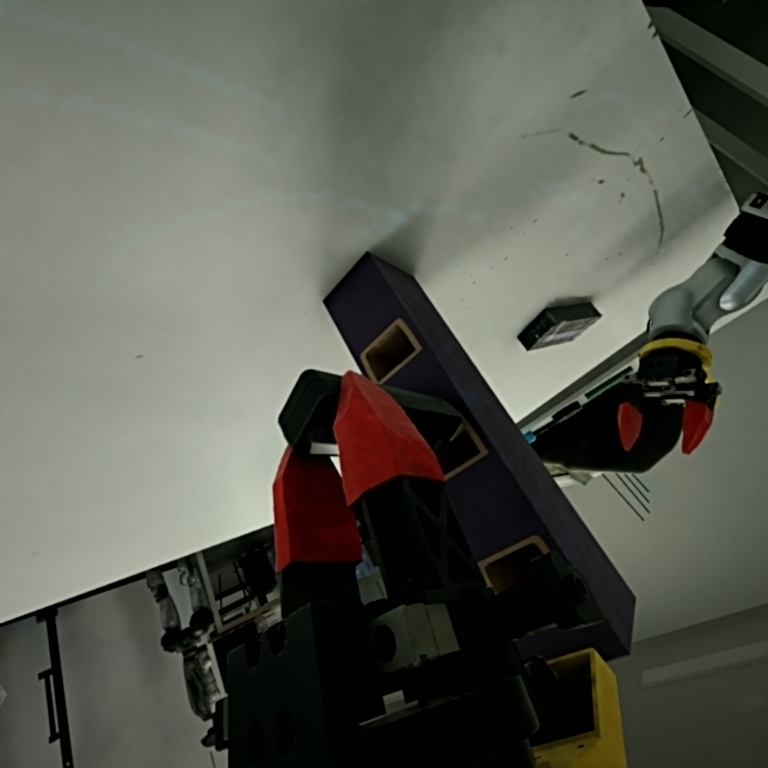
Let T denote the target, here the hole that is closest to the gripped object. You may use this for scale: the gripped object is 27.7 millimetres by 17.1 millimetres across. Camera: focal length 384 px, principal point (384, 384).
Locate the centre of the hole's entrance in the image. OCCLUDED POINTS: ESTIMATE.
(446, 450)
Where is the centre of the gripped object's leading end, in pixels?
(440, 428)
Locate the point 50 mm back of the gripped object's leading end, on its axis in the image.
(373, 419)
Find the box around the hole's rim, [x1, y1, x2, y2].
[415, 417, 480, 482]
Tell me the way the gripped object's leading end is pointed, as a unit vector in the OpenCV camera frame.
[0.67, 0.16, 0.72]
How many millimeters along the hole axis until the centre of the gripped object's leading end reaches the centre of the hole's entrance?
4.2 mm
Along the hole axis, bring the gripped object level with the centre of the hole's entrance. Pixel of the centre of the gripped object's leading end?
(444, 427)
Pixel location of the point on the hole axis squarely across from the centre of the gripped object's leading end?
(442, 451)
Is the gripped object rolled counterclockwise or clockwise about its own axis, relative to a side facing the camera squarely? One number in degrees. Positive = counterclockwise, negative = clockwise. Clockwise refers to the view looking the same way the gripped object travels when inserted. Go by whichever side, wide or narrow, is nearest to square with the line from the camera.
-31.8
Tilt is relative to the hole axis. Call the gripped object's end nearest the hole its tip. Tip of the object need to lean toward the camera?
No
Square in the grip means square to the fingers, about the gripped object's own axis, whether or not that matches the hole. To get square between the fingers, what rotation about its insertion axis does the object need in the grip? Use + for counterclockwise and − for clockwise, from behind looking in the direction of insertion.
-18.4°
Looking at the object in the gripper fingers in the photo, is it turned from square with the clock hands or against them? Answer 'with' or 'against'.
against
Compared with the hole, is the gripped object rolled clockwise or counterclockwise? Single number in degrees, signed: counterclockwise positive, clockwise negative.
19.4
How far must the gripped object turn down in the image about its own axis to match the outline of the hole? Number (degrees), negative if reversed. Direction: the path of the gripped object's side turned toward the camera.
19.4
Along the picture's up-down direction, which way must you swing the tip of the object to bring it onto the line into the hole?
Upward
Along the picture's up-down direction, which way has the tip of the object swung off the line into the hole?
Downward
